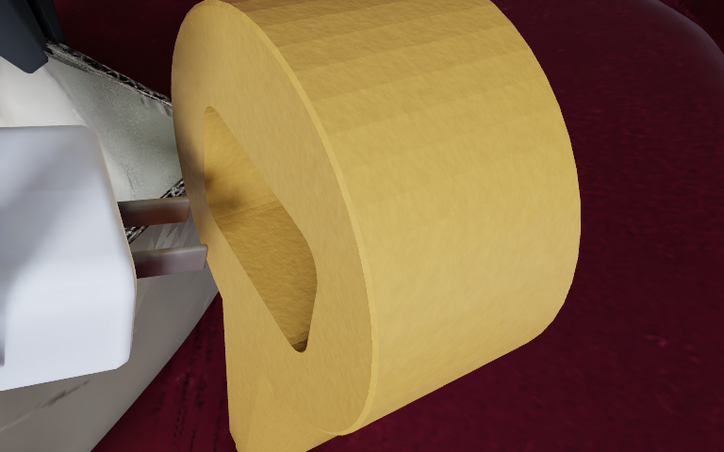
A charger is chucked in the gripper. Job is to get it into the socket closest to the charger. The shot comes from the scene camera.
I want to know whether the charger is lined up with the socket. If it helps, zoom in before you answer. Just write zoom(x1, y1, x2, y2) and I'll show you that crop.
zoom(0, 22, 430, 452)
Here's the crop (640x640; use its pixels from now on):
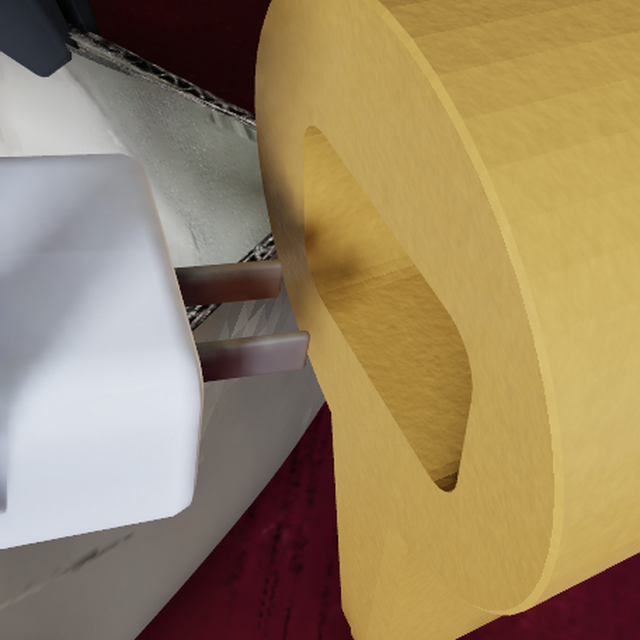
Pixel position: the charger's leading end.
[293, 312]
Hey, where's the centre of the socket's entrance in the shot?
[376, 307]
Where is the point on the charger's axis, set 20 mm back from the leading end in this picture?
[124, 331]
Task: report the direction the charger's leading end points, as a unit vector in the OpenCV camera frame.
[0.88, -0.10, 0.47]
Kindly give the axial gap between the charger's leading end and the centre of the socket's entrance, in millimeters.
9.6
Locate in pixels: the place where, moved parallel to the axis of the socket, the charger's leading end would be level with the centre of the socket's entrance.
[364, 290]
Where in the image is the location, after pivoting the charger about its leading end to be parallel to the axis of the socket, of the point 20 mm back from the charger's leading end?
[131, 364]
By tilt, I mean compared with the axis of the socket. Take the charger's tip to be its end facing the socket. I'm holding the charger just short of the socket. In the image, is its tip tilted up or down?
Down
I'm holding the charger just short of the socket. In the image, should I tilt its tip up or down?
Up
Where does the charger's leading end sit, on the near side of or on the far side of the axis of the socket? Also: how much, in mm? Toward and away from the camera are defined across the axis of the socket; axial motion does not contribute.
2.6 mm to the far side
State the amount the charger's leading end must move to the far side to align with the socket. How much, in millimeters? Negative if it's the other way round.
-2.6
